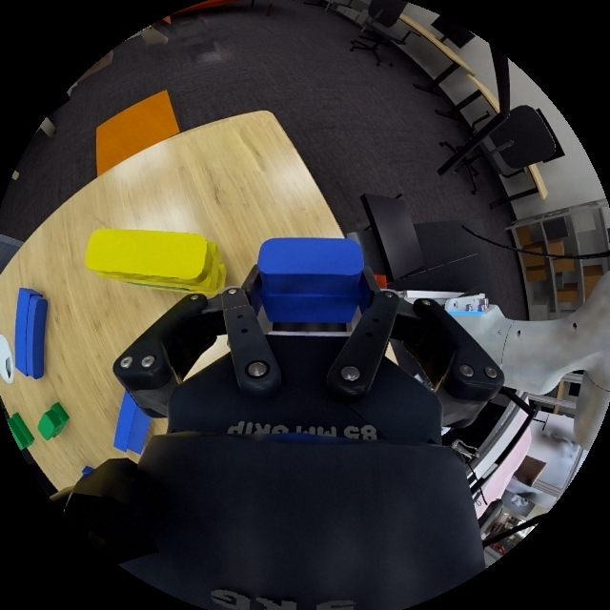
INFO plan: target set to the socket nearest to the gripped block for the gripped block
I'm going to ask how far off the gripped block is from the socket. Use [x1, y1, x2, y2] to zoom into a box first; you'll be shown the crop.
[210, 210, 390, 390]
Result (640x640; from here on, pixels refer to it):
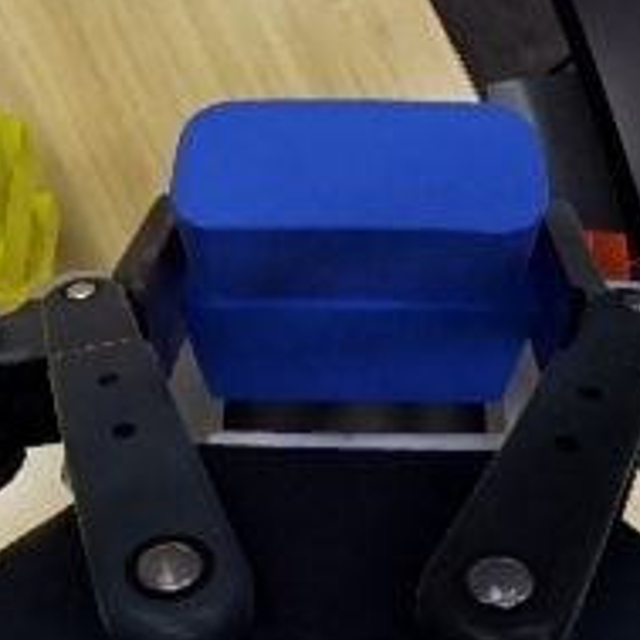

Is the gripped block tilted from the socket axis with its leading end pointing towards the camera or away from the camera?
Away

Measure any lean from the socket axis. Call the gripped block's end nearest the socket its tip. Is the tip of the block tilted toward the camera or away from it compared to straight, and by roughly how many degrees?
Away from the camera, 3°

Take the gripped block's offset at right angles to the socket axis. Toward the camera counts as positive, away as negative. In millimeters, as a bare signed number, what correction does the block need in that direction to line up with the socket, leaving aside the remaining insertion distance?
3.6

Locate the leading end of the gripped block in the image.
(357, 336)

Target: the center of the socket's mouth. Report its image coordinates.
(356, 364)

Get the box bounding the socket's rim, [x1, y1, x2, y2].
[203, 301, 507, 434]

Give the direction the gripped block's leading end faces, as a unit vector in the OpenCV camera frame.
[0.02, 0.48, 0.88]

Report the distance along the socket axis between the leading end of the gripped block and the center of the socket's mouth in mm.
6.2 mm

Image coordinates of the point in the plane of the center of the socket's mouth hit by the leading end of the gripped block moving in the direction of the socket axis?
(356, 351)
